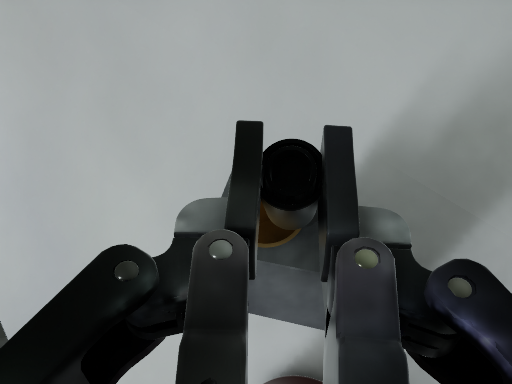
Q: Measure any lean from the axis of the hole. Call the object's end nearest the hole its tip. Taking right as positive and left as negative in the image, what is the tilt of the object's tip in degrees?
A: -2°
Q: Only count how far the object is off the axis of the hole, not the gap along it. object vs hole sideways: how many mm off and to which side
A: 8 mm, right
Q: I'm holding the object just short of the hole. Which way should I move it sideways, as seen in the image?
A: Left.
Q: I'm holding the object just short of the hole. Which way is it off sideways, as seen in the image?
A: Right.
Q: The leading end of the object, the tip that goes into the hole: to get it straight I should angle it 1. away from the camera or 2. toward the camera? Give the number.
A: 2
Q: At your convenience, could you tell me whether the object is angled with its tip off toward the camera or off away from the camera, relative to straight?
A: Away
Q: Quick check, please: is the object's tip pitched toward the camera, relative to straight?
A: No
